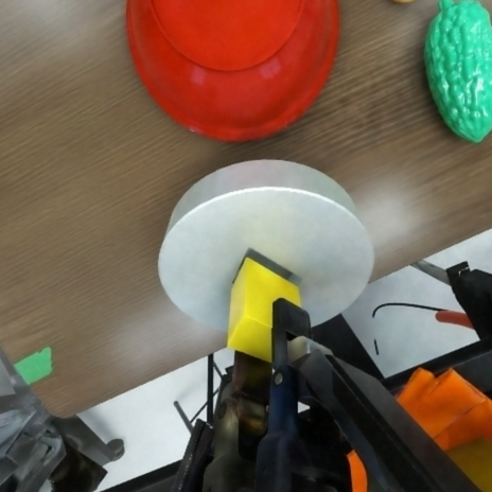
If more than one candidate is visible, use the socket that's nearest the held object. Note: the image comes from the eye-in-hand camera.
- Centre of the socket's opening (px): [267, 280]
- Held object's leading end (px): [264, 288]
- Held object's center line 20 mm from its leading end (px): [265, 315]
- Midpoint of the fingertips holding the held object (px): [272, 321]
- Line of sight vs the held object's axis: 49°
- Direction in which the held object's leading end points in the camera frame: [-0.02, -0.68, 0.73]
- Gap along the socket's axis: 2.2 mm
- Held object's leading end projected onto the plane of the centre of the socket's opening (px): [264, 285]
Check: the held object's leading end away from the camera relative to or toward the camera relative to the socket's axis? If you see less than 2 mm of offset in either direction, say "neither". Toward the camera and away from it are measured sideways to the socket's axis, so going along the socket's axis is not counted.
Away
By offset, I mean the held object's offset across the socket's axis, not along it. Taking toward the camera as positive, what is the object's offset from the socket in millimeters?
-3.8 mm
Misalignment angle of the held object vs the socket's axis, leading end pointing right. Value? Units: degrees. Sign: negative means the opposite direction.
1
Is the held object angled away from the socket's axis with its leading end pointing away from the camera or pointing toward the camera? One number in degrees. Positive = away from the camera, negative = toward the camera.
1
